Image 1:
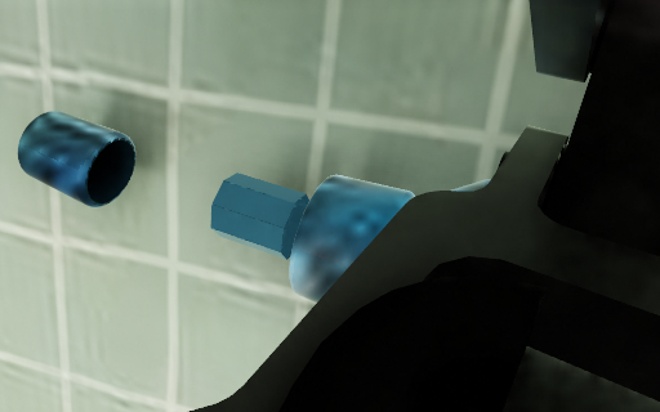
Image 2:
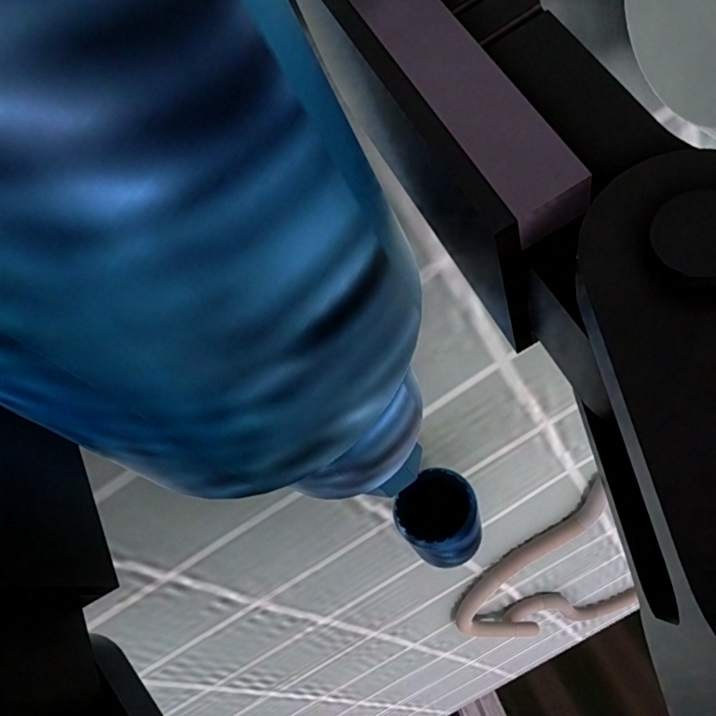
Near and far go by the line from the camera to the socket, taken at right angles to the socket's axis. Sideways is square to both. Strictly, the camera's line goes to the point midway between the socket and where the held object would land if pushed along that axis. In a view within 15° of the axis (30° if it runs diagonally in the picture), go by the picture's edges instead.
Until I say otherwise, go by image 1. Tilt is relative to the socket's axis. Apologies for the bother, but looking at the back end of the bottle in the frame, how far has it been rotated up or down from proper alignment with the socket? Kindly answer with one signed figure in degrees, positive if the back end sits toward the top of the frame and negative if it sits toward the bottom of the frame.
+3.9°

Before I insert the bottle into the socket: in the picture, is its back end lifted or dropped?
Lifted

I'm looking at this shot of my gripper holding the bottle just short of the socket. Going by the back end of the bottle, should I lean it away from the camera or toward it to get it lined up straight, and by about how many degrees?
Away from the camera, 6.8°

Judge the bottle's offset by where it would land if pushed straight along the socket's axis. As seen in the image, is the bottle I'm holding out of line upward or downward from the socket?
upward

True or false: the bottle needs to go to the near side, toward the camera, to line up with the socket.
False

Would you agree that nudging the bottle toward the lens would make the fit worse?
Yes
